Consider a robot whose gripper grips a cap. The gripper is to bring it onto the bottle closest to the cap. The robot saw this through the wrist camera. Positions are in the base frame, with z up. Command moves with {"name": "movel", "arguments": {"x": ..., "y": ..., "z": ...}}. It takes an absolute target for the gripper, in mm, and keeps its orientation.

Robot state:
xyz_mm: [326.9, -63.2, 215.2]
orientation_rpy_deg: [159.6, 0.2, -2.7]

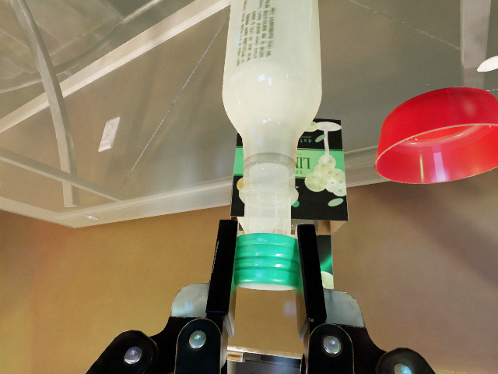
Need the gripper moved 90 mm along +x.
{"name": "movel", "arguments": {"x": 416.9, "y": -63.2, "z": 215.2}}
